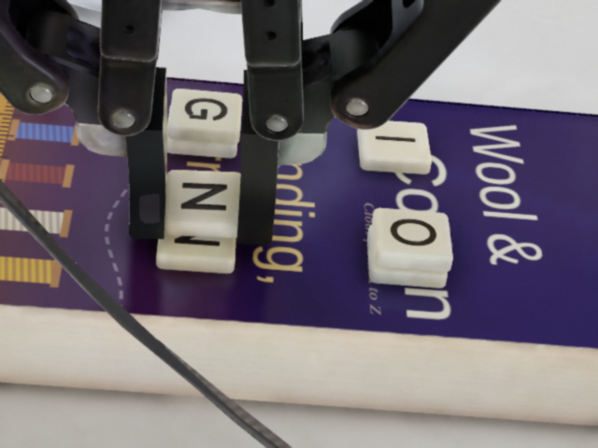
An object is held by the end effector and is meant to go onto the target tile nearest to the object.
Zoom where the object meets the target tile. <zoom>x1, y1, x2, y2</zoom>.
<zoom>110, 170, 250, 310</zoom>
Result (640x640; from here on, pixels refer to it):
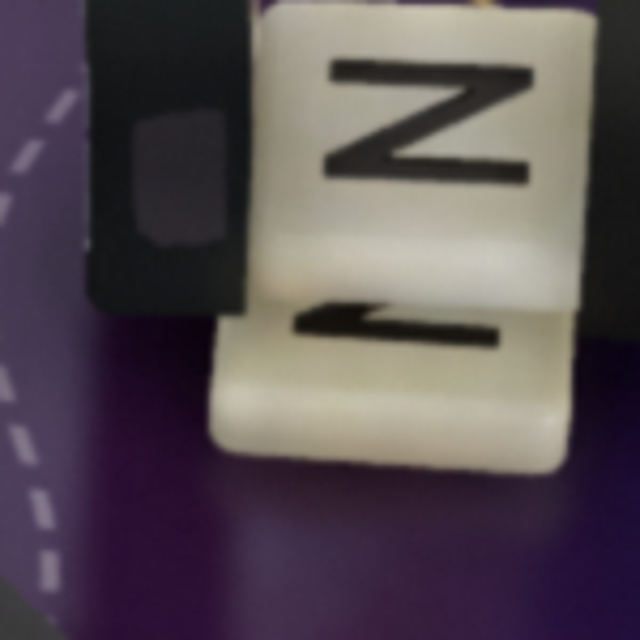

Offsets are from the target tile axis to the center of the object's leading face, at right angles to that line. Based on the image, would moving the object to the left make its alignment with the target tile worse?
No

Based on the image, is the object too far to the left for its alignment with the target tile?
No

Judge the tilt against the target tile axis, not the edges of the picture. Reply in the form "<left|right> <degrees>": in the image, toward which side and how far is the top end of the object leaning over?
left 2

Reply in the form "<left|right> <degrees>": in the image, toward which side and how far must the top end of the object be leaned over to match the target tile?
right 2

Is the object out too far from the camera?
Yes

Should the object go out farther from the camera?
No

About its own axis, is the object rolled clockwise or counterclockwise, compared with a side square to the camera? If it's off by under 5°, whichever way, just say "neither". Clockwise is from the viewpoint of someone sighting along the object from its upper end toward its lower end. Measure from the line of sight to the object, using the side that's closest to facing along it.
neither

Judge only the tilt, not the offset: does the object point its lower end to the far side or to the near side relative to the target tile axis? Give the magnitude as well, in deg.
Far side, 10°

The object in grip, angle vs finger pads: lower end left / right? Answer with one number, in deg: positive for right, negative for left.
0
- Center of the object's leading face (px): (426, 177)
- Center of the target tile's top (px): (398, 291)
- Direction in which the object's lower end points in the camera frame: [-0.06, 0.67, 0.74]
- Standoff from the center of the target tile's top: 2.2 mm
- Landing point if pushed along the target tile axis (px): (424, 209)
